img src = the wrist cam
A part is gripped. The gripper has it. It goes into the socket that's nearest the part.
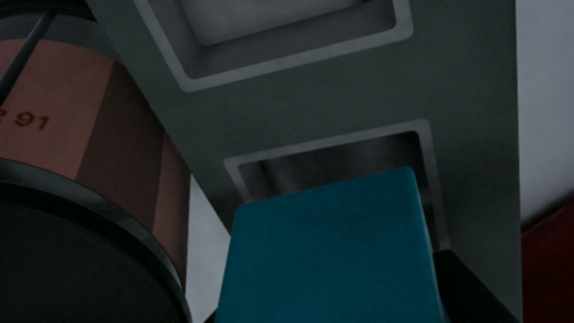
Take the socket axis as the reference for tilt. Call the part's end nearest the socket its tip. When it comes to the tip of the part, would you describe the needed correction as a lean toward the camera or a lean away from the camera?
Toward
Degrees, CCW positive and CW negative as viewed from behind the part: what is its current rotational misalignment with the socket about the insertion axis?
2°
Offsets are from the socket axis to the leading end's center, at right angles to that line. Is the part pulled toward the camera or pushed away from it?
pushed
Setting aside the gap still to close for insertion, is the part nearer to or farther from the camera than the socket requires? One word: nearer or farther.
farther
